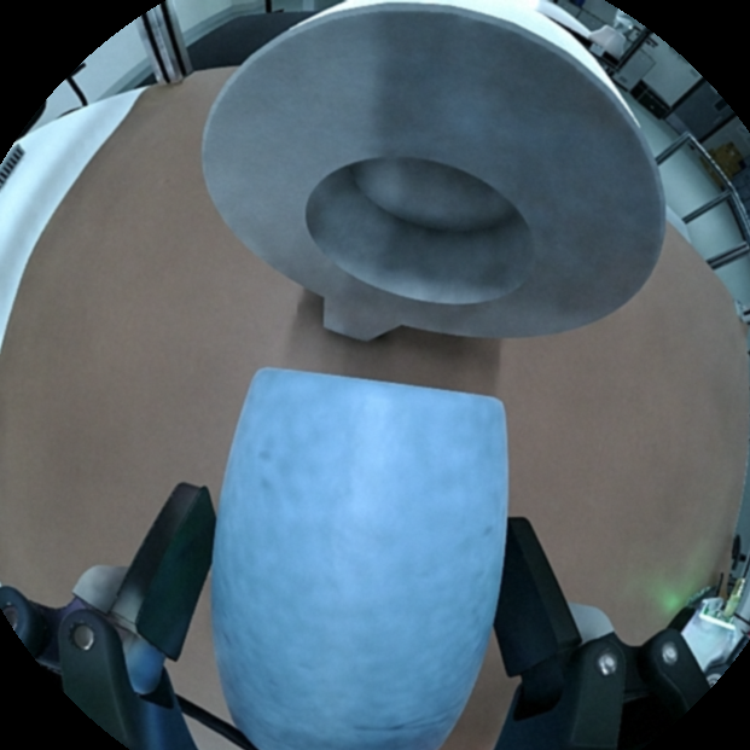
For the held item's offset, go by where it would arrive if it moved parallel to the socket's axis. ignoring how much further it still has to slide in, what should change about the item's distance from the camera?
make it farther
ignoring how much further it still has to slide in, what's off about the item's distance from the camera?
it's too close
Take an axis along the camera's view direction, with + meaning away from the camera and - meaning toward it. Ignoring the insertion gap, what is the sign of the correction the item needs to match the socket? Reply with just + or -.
+
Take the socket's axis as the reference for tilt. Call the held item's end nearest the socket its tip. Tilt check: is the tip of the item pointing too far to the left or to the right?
left
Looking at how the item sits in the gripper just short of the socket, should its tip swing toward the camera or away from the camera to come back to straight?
Its tip should swing 8.7° away from the camera.
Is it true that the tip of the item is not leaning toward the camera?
No
